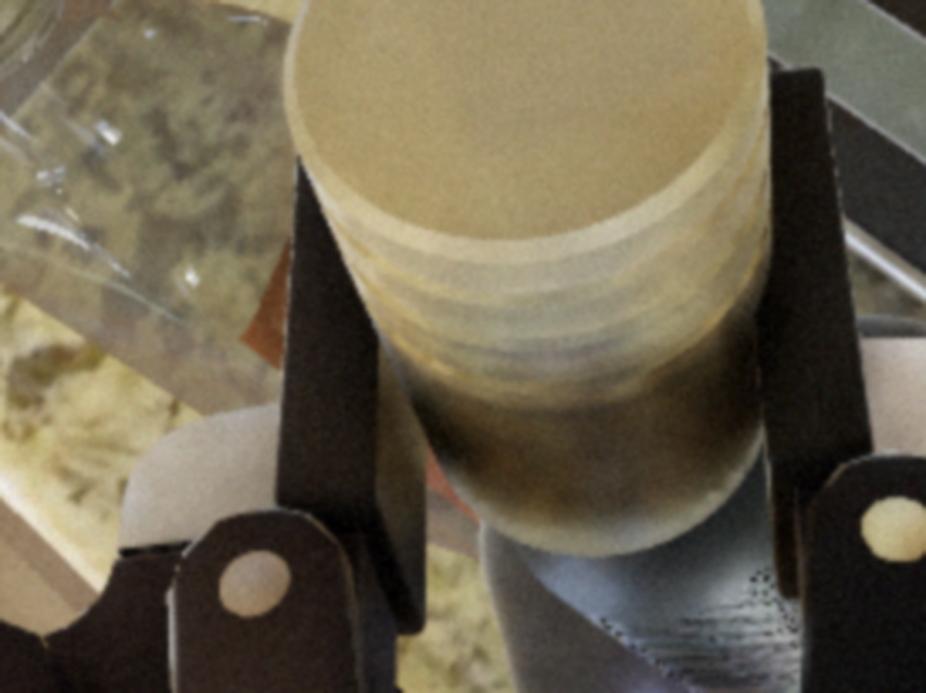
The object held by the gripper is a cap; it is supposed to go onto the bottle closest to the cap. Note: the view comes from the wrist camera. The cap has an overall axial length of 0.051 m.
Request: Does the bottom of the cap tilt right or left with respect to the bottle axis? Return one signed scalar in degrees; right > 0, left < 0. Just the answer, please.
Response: -9
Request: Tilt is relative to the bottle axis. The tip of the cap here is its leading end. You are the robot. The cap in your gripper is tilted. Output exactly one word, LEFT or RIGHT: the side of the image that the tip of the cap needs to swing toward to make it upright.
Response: RIGHT
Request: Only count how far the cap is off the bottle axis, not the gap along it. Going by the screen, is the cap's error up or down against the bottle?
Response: The error is up on the screen.
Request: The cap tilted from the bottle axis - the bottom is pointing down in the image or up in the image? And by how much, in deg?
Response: down, 8 deg
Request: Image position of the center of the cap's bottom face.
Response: (597, 393)
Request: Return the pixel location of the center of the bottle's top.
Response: (645, 467)
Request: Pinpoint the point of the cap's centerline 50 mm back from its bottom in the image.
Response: (522, 52)
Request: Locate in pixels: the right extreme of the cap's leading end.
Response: (771, 391)
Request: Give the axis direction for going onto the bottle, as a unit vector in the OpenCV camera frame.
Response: [0.25, 0.38, 0.89]
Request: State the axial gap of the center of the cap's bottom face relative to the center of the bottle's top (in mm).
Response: 16.9 mm
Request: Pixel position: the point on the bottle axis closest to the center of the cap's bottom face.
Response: (601, 417)
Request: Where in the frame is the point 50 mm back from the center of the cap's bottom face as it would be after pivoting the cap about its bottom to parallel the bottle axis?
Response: (400, 157)
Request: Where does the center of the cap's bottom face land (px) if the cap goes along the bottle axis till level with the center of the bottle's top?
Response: (641, 445)
